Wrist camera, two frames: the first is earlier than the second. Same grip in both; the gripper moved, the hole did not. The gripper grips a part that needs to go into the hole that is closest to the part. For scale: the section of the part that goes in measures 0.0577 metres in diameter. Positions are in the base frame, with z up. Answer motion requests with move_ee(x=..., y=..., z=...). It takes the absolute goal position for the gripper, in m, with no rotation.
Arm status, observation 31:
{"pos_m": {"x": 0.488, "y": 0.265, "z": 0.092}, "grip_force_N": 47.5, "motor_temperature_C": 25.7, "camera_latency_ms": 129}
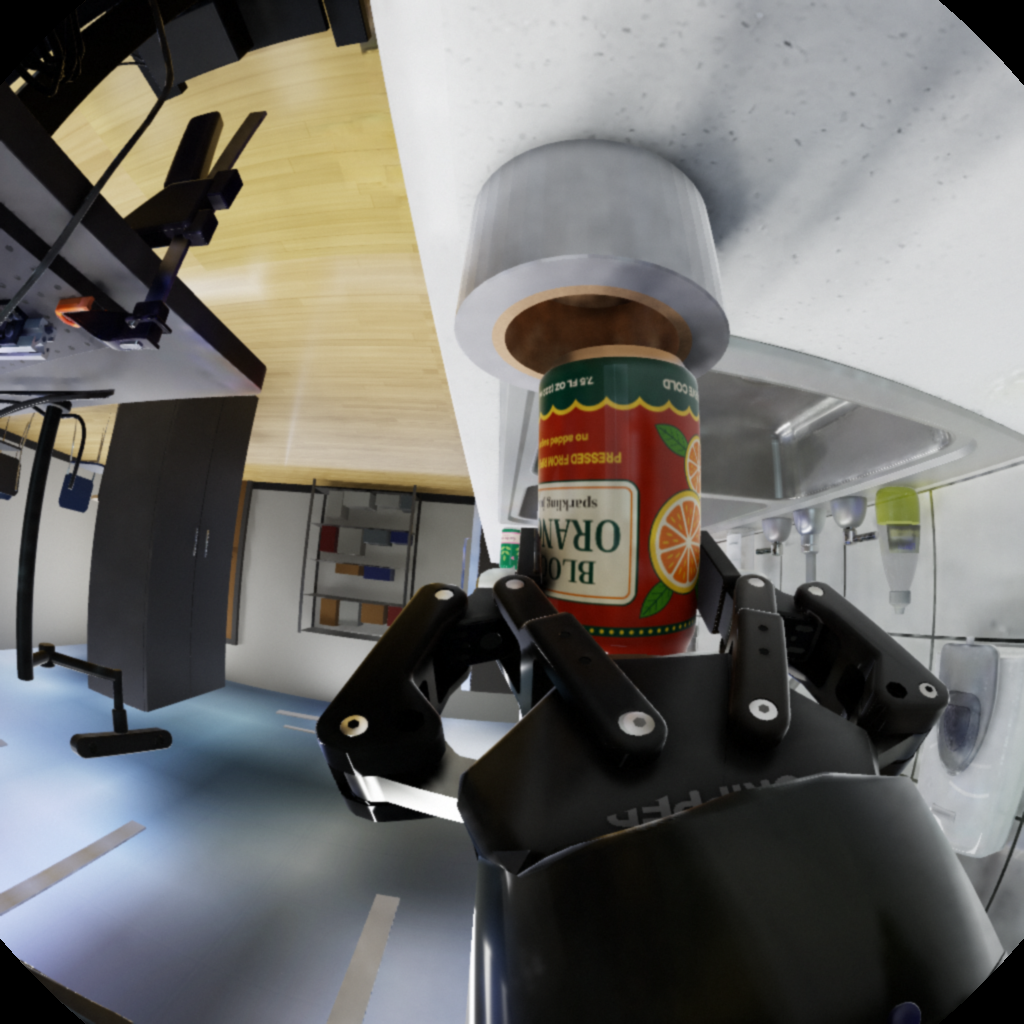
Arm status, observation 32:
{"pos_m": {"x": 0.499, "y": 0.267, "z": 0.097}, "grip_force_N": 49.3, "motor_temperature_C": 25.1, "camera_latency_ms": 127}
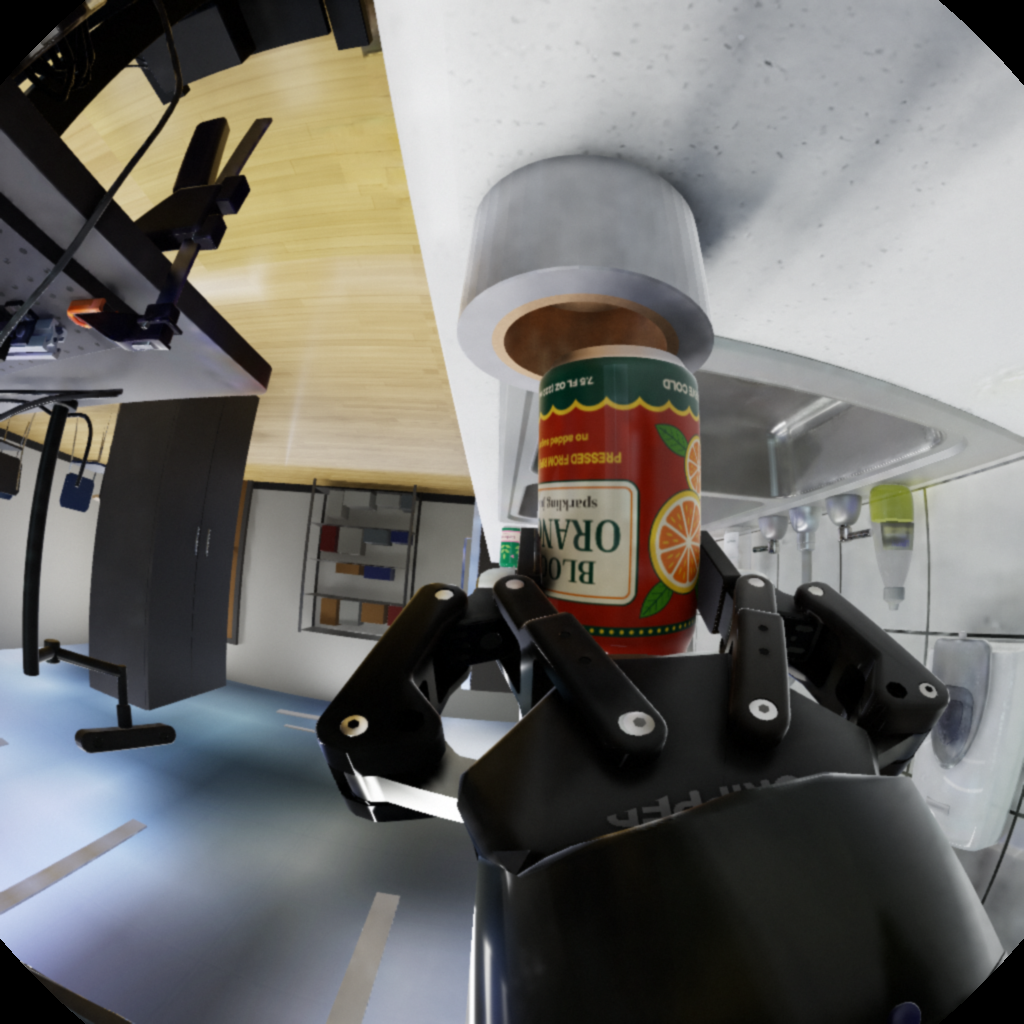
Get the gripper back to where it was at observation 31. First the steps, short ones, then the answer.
Now at {"x": 0.499, "y": 0.267, "z": 0.097}
Move by {"x": -0.011, "y": -0.002, "z": -0.005}
x: 0.499 - 0.011 = 0.488
y: 0.267 - 0.002 = 0.265
z: 0.097 - 0.005 = 0.092
Answer: move_ee(x=0.488, y=0.265, z=0.092)
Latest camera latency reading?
127 ms
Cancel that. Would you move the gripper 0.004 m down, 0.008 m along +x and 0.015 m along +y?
move_ee(x=0.507, y=0.282, z=0.093)
